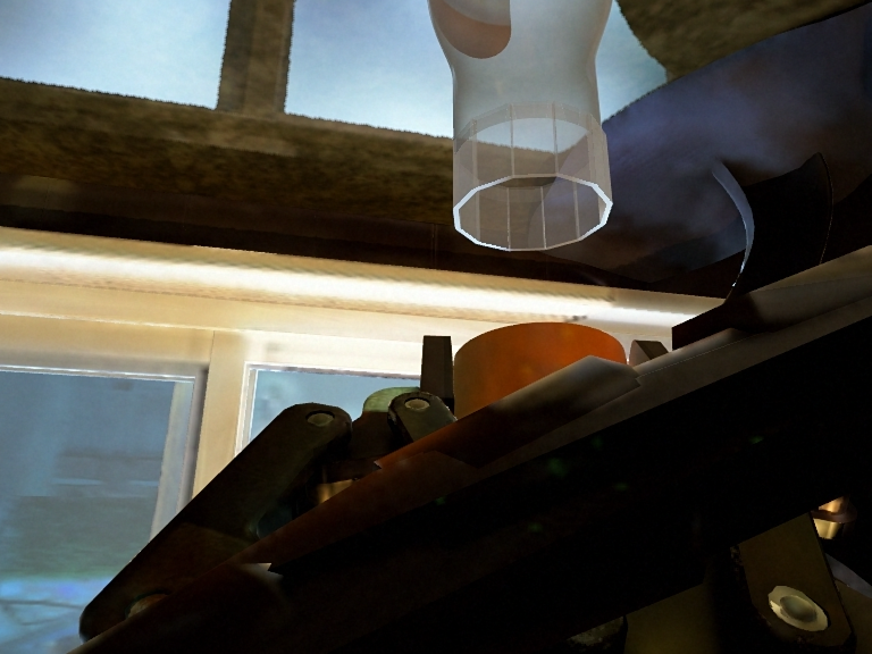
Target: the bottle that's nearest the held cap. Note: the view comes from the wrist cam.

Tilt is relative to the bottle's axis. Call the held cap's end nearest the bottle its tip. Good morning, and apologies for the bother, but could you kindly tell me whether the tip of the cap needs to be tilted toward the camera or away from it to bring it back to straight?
Toward
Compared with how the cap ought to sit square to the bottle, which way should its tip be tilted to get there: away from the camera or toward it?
Toward it
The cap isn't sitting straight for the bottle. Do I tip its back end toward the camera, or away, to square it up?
Away
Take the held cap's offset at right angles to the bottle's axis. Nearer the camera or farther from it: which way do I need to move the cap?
Nearer the camera.
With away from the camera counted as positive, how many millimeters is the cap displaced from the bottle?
16.7 mm
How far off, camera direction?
16.7 mm too far from the camera.
